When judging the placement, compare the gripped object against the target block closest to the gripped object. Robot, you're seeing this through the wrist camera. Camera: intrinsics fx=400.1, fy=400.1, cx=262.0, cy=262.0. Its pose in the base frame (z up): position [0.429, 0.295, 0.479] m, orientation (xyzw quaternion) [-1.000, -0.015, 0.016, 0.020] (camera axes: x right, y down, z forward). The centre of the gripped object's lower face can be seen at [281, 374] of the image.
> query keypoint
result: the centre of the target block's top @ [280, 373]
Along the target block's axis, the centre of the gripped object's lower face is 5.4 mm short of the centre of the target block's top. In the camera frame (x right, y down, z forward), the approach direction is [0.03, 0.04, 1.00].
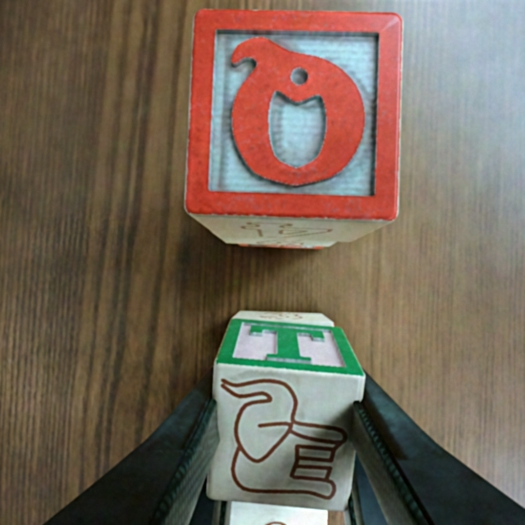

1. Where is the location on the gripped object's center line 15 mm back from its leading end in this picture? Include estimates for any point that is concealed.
[282, 402]
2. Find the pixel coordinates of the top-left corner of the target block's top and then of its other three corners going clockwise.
[229, 318], [335, 322], [332, 428], [225, 424]
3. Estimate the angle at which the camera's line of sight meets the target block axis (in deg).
13
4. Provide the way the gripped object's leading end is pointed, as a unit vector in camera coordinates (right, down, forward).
[0.03, -0.16, 0.99]
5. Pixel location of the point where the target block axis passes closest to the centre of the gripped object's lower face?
[280, 377]
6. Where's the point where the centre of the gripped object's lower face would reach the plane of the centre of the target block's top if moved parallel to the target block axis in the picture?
[281, 370]
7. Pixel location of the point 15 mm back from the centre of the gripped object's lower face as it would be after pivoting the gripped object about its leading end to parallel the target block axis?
[282, 390]
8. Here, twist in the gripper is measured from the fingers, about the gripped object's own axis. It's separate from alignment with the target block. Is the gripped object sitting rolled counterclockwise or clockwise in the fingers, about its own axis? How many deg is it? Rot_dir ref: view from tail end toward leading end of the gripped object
6° clockwise
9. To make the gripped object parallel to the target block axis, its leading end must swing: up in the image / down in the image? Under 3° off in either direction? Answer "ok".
down
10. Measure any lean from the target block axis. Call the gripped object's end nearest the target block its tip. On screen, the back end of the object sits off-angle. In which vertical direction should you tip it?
Up
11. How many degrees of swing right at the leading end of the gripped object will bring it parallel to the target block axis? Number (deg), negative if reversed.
0
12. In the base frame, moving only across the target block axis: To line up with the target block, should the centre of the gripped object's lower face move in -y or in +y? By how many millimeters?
1 mm -y
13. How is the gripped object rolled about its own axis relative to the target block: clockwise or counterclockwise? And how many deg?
3° clockwise
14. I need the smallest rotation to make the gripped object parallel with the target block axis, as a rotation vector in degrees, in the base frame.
[-11, 0, 0]
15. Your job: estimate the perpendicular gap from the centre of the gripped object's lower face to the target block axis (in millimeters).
1
